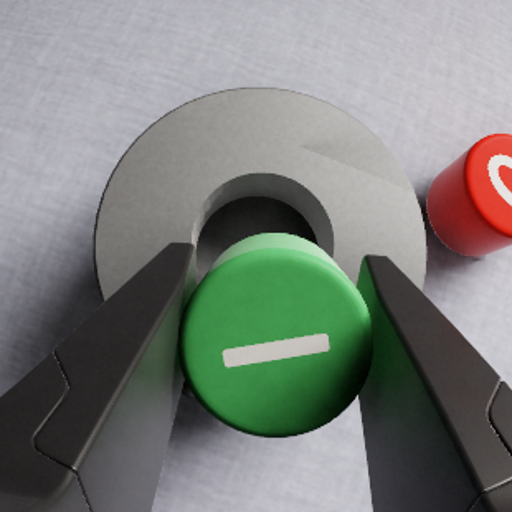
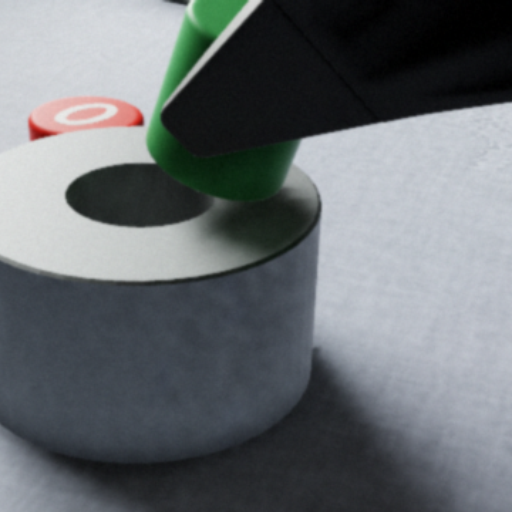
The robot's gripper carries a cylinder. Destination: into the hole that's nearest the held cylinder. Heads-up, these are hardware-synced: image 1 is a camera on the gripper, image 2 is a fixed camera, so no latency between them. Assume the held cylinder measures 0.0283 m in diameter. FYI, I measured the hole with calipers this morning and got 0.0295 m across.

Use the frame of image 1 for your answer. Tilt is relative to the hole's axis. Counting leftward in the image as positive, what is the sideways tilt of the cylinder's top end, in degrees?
5°
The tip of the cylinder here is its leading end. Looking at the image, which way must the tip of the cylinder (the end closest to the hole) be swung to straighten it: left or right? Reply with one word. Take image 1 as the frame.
left
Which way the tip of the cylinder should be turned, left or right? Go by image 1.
It should be turned to the left.
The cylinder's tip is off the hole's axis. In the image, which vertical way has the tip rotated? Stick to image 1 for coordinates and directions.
Up
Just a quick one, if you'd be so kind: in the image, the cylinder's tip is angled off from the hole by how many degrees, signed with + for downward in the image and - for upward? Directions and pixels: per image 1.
-17°
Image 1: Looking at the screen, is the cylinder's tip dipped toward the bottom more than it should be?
No
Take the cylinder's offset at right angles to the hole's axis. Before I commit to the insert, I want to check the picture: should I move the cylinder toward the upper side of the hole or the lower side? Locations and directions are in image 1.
Move it toward the upper side in the picture.
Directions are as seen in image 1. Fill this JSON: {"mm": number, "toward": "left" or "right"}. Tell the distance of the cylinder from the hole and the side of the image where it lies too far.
{"mm": 1.4, "toward": "right"}
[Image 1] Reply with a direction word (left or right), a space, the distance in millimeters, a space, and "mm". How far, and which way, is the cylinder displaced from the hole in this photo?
right 1.4 mm
